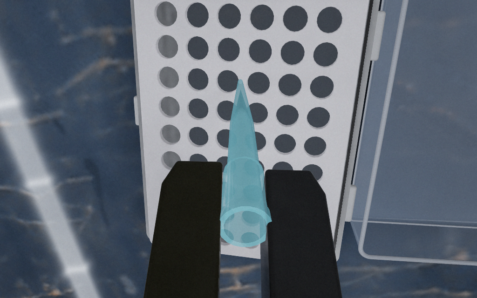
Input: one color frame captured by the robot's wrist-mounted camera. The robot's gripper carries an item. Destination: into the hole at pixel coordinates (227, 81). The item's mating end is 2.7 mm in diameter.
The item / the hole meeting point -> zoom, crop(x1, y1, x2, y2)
crop(210, 40, 310, 140)
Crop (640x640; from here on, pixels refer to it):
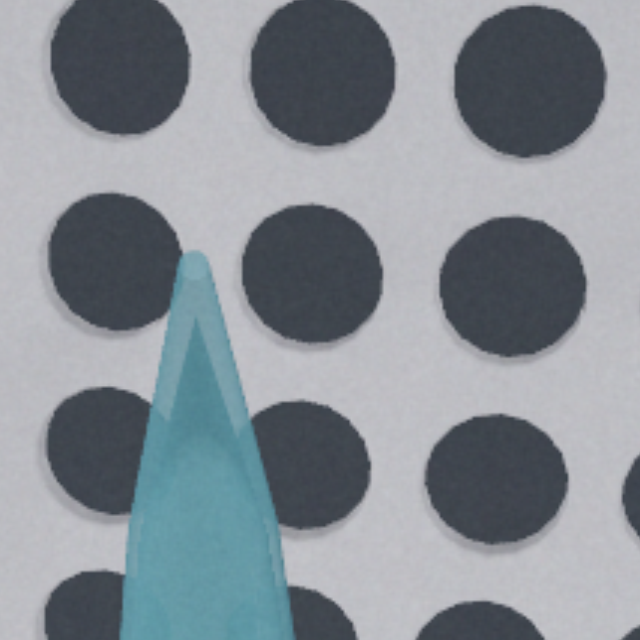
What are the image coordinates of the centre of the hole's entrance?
(111, 266)
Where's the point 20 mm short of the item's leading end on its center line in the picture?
(199, 424)
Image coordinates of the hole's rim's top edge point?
(110, 192)
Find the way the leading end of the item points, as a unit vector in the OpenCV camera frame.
[-0.01, -0.51, 0.86]
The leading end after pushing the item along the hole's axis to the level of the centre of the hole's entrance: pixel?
(202, 255)
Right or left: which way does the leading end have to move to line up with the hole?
Left
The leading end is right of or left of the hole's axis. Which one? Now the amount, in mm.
Right, 4.9 mm
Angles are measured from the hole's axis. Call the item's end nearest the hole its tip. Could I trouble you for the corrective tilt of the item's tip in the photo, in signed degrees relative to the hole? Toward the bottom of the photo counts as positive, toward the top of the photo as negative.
+10°
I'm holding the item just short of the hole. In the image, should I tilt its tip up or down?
Down
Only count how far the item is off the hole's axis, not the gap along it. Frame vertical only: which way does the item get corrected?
Toward the bottom
